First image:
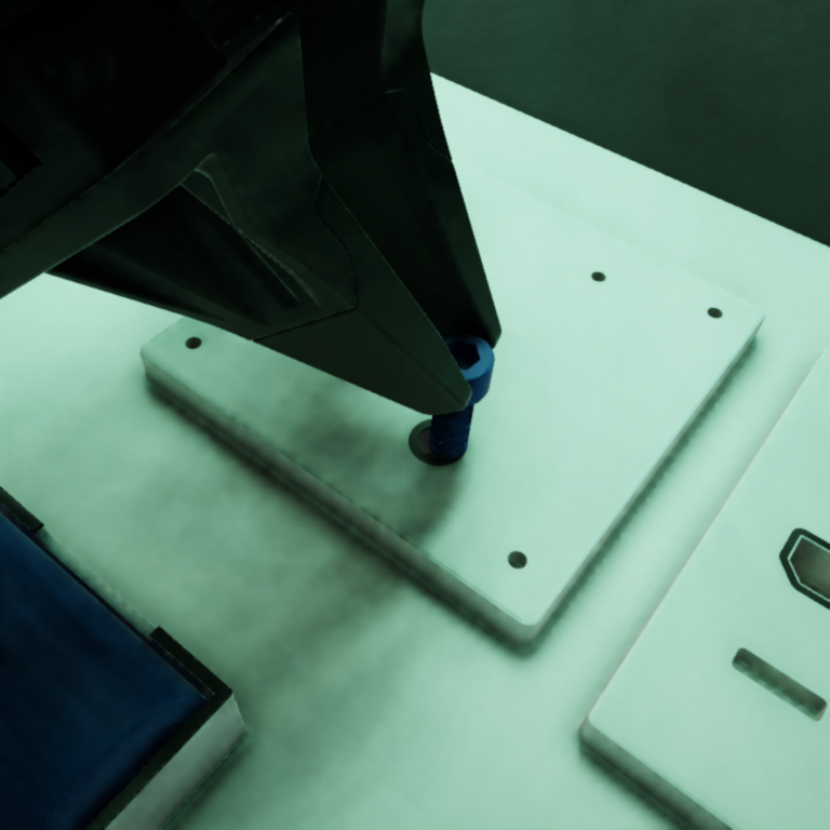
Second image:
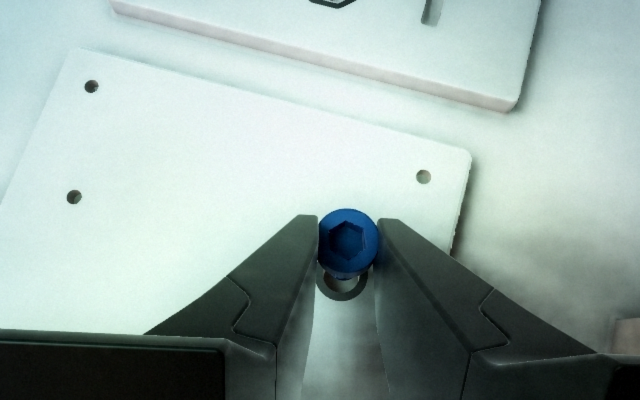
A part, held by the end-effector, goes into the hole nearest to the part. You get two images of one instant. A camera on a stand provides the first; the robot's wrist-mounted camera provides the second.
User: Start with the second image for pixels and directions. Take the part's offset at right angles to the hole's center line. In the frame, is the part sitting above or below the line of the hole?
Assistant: Above
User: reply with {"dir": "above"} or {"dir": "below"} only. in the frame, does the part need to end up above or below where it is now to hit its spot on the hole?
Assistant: {"dir": "below"}
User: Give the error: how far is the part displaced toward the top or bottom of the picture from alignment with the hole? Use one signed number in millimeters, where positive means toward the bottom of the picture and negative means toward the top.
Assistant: -2 mm
